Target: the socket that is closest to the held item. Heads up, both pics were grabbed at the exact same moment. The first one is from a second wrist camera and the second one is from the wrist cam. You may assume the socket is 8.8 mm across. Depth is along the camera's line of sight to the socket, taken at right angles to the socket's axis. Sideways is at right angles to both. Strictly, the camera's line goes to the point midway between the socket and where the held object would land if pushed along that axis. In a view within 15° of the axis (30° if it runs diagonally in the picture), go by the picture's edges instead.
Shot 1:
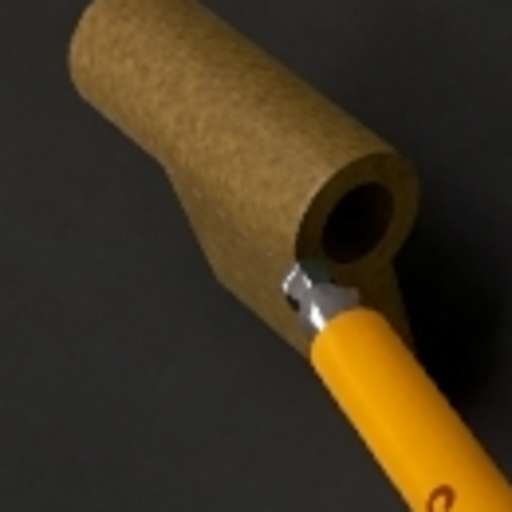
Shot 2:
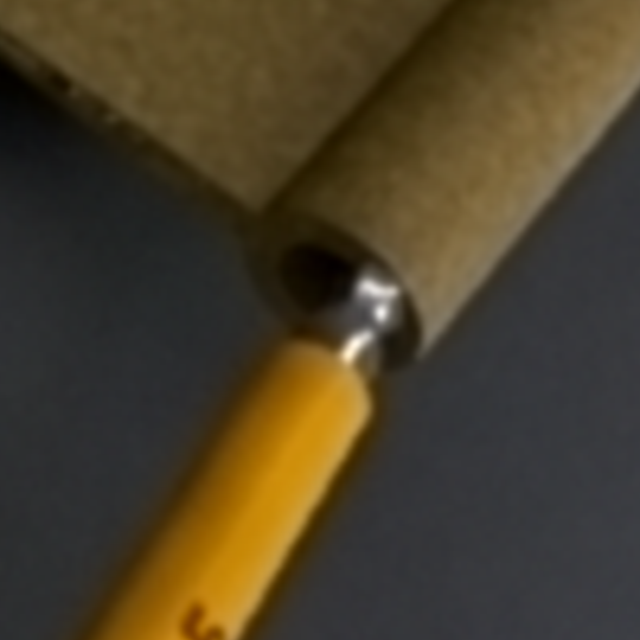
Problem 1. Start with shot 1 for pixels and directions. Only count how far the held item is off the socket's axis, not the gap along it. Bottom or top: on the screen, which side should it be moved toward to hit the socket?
top
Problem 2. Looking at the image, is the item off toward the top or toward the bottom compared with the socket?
It's off toward the bottom of the image.
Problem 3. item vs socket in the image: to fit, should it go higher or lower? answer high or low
high
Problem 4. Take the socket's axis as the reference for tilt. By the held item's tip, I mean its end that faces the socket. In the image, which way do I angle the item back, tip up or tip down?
Tip down
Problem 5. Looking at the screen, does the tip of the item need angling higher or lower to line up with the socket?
Lower
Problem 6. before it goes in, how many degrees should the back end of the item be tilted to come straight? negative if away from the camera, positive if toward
-11°
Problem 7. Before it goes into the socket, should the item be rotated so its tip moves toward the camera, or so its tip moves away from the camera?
It should be rotated so its tip moves toward the camera.
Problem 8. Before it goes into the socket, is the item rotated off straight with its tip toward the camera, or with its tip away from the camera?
It's rotated with its tip away from the camera.
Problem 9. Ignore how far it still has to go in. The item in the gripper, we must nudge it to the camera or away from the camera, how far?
Away from the camera, 6 mm.
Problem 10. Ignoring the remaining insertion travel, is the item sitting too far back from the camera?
No.
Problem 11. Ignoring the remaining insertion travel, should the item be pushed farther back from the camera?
Yes.
